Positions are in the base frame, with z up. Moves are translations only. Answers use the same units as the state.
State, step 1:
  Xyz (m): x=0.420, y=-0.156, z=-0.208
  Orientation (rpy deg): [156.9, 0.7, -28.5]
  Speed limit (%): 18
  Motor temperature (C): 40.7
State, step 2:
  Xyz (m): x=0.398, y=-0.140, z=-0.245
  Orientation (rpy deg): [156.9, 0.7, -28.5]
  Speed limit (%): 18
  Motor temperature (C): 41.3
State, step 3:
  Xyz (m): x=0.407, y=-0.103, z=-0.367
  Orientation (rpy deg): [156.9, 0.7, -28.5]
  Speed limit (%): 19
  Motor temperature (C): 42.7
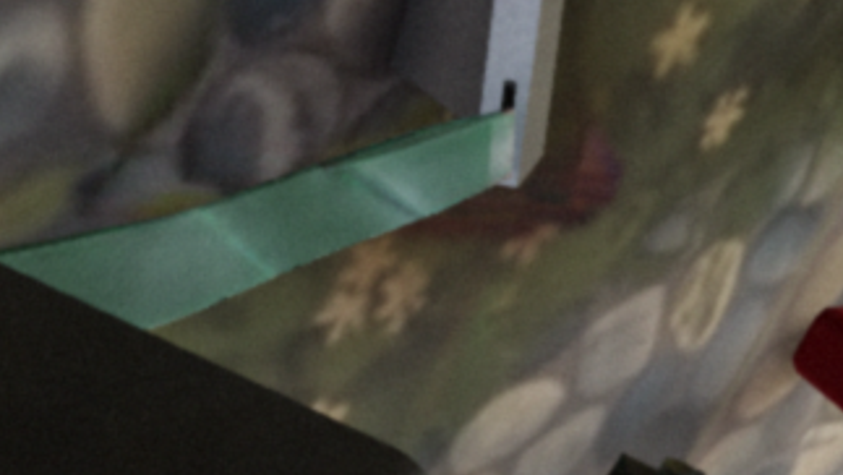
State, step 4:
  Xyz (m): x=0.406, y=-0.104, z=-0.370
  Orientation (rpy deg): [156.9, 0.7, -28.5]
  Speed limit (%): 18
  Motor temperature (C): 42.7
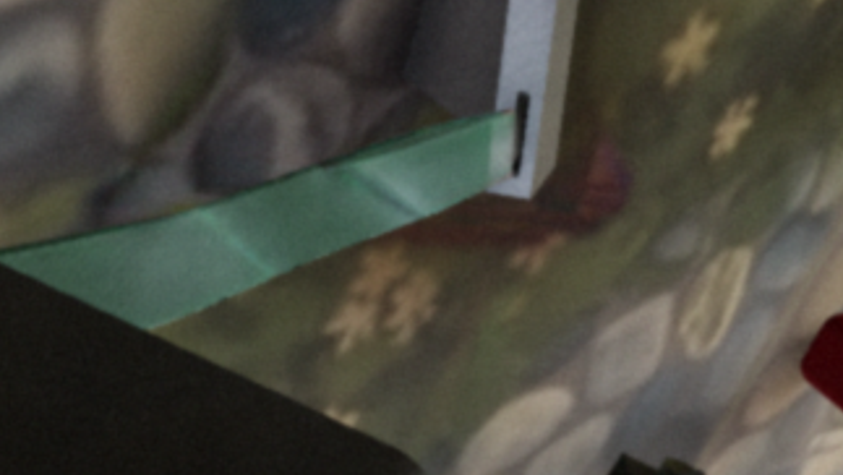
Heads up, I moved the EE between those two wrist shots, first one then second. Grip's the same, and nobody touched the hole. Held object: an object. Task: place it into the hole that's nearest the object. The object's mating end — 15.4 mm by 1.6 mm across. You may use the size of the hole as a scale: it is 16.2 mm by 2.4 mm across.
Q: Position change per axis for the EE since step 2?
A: x=0.008, y=0.036, z=-0.125
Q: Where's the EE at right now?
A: x=0.406, y=-0.104, z=-0.370
